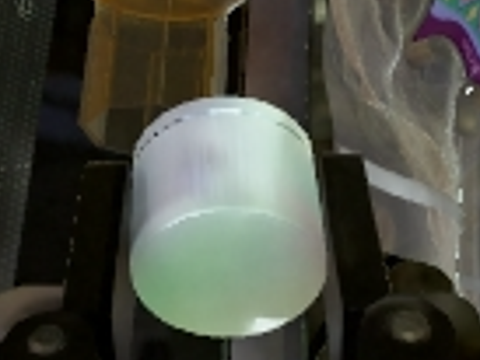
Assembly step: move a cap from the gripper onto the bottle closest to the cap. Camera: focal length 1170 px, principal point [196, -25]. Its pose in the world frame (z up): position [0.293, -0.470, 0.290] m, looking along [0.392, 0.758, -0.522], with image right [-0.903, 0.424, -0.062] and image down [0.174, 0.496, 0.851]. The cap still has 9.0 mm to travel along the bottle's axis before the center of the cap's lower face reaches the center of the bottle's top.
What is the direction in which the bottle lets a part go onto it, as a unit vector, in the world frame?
[0.00, 0.00, -1.00]

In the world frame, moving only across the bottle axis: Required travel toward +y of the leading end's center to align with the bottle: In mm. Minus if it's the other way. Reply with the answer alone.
3.0

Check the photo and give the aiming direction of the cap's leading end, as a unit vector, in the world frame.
[0.20, 0.31, -0.93]

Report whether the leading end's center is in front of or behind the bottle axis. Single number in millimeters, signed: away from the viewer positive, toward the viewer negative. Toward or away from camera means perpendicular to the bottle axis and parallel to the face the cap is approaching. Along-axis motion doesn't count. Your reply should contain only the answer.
-9.9

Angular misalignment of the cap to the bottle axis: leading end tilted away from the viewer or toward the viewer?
Away

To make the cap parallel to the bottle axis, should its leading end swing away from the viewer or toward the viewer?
Toward

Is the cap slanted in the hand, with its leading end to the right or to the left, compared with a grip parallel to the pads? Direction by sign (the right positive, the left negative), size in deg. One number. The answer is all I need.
0

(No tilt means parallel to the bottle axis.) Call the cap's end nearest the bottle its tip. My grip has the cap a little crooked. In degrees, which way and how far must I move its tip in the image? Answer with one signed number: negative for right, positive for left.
-2°

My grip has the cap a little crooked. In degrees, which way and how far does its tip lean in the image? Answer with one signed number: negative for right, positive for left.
2°

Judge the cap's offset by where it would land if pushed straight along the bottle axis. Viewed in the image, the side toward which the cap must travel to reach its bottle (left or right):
Left

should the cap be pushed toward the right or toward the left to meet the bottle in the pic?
toward the left

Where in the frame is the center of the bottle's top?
[151, 132]

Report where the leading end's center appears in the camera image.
[222, 163]

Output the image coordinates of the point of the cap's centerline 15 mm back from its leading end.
[223, 232]

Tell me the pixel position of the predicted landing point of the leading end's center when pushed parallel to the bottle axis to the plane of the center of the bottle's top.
[225, 114]

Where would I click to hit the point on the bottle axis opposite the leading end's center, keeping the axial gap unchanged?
[146, 179]
